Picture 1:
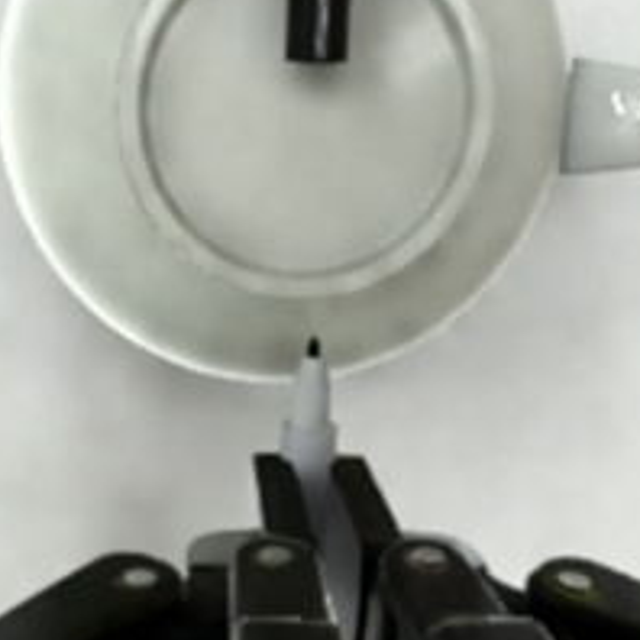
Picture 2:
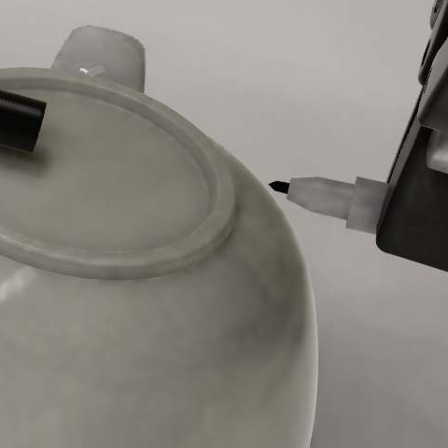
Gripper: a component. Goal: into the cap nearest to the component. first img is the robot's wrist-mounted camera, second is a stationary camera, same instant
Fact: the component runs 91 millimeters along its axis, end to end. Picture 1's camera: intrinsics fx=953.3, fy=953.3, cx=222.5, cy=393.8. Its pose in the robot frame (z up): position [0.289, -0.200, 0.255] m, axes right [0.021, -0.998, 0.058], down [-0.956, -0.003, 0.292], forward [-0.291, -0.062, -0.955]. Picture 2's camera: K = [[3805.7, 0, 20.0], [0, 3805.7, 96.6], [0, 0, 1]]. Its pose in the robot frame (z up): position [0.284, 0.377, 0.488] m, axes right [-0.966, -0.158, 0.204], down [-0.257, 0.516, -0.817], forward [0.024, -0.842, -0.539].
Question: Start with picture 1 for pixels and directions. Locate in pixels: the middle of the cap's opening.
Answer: (315, 62)
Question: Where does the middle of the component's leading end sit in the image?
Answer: (314, 334)
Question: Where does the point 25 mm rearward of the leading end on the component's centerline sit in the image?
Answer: (306, 472)
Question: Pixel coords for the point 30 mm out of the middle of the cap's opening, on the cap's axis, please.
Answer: (306, 252)
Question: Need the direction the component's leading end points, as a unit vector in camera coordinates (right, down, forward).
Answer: [0.03, -0.97, -0.23]
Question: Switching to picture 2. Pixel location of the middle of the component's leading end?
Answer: (267, 184)
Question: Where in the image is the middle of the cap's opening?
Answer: (40, 128)
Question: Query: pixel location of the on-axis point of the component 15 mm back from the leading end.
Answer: (345, 201)
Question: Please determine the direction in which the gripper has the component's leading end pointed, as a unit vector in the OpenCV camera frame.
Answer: [-0.97, -0.21, 0.07]
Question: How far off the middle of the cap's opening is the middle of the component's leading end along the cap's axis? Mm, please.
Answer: 44 mm
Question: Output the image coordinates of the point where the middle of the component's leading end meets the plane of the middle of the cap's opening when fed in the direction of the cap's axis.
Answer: (41, 122)
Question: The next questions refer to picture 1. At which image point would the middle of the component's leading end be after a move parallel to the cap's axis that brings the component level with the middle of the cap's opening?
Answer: (328, 62)
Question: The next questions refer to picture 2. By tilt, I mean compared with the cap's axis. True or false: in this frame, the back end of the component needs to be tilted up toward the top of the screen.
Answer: False
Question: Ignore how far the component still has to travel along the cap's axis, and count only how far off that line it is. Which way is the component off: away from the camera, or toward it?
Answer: away
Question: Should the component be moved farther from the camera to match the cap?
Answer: No
